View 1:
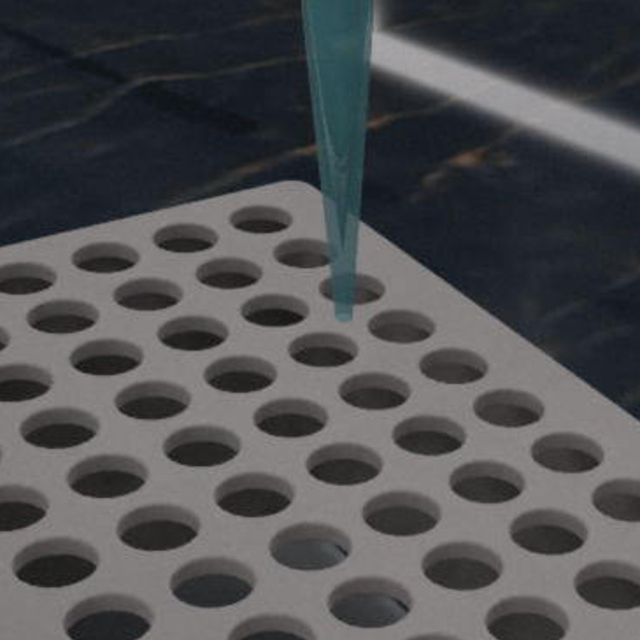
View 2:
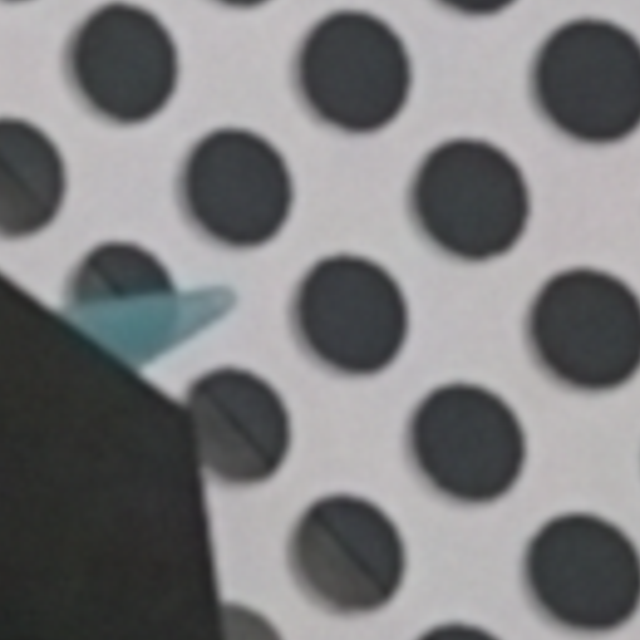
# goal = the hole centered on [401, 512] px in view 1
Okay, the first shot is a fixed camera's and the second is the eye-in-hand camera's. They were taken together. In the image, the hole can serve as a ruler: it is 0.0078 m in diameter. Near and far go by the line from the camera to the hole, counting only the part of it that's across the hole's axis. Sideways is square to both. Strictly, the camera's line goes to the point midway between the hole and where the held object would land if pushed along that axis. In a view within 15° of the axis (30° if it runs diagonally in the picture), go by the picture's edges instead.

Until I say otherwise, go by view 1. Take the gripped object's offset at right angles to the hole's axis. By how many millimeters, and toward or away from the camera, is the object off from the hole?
4.5 mm away from the camera.
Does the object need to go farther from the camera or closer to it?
Closer to the camera, by 4.5 mm.
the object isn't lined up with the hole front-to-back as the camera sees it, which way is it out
back, away from the camera
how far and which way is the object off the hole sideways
6.0 mm left
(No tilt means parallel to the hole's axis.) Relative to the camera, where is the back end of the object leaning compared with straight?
Toward the camera
